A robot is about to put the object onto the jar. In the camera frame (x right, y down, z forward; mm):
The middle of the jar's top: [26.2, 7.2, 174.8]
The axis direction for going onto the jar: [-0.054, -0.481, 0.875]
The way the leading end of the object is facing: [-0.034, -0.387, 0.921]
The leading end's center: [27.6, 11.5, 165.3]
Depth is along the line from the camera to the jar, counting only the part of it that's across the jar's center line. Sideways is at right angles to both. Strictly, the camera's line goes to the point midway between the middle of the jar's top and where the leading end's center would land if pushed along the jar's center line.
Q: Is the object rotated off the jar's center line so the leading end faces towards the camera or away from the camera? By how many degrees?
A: 6.0° away

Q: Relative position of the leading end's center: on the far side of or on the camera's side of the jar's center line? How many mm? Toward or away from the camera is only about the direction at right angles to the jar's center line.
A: 0.5 mm to the camera's side

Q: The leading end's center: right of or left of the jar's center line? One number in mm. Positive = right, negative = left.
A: 1.0
